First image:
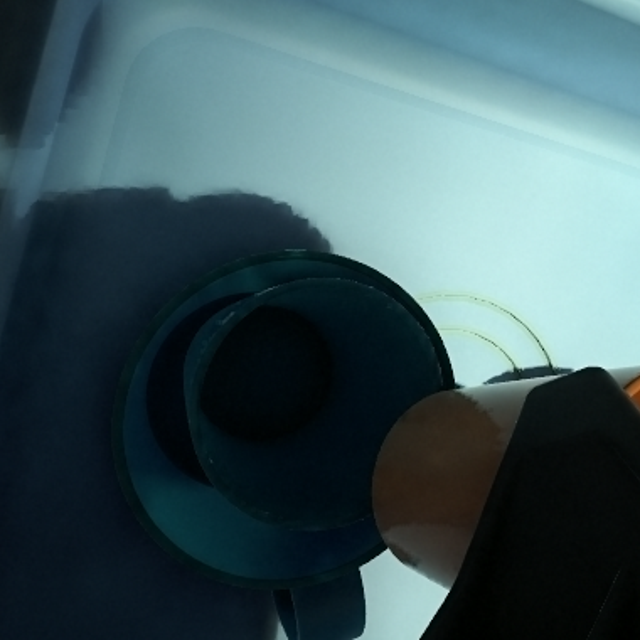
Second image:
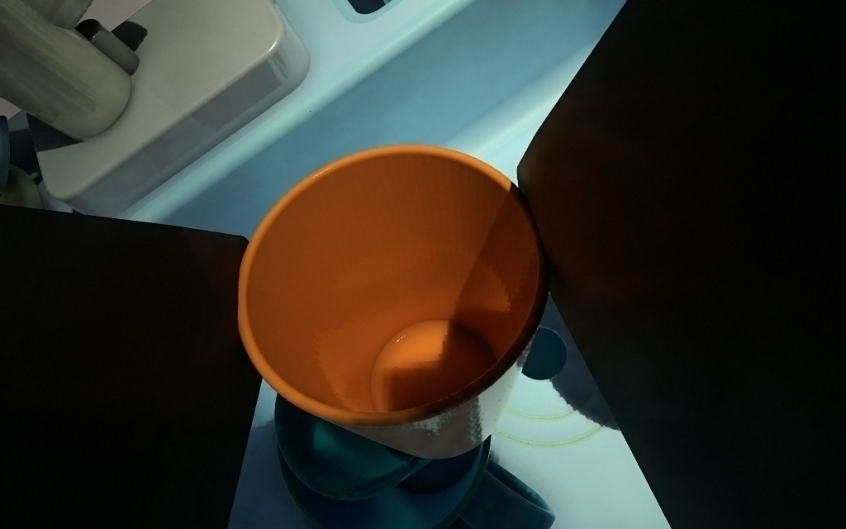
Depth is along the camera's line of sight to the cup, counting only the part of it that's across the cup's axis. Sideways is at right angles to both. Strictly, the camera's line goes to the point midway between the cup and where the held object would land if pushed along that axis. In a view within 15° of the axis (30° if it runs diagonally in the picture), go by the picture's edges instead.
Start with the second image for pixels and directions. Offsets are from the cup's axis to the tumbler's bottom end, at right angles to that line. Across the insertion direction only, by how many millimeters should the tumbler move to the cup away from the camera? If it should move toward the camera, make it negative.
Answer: +21.7 mm
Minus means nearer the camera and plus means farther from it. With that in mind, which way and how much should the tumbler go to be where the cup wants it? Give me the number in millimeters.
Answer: +21.7 mm
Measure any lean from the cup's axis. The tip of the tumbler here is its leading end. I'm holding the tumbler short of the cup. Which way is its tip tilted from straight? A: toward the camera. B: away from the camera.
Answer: B
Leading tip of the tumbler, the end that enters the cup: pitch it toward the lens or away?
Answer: Toward the lens
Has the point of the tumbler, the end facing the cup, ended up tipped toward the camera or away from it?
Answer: Away from it
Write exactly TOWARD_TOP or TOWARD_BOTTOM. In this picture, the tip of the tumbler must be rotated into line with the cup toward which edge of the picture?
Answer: TOWARD_TOP
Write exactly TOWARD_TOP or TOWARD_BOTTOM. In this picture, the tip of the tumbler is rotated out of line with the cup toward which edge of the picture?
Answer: TOWARD_BOTTOM
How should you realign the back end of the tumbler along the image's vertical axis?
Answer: Tilt it down
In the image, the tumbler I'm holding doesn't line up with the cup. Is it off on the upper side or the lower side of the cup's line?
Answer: upper
